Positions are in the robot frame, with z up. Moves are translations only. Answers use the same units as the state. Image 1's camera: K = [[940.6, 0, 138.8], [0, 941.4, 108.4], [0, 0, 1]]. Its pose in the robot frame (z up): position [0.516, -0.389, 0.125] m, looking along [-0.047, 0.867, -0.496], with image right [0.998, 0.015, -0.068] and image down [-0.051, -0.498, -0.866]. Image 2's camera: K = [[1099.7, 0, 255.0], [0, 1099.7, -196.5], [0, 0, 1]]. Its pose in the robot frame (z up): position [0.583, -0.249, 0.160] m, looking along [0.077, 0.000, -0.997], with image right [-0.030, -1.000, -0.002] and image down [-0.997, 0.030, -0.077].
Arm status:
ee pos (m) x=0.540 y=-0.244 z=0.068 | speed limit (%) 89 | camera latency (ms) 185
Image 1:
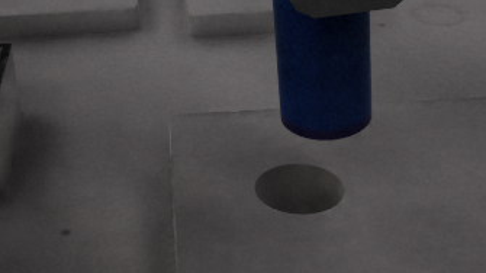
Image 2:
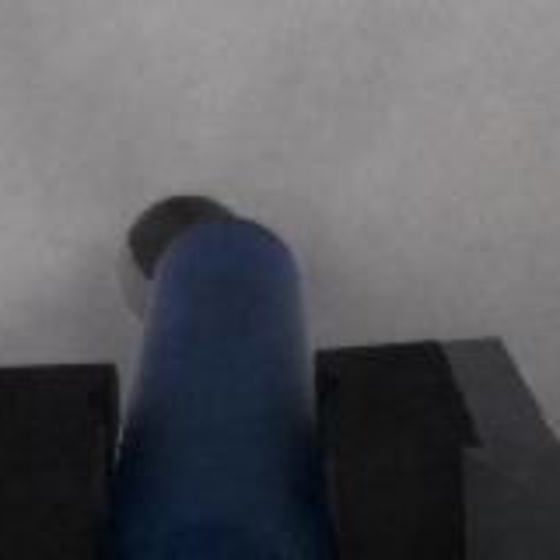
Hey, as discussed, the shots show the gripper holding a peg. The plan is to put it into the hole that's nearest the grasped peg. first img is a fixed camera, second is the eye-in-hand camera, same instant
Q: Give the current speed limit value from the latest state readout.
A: 89%

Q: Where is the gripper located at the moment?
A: x=0.540 y=-0.244 z=0.068

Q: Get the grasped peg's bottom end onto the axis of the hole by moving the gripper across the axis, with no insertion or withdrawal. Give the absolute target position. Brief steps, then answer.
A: Now at x=0.540 y=-0.244 z=0.068
Move by x=-0.004 y=0.006 z=0.000
x: 0.540 - 0.004 = 0.536
y: -0.244 + 0.006 = -0.238
z: 0.068 + 0.000 = 0.068
Final answer: x=0.536 y=-0.238 z=0.068
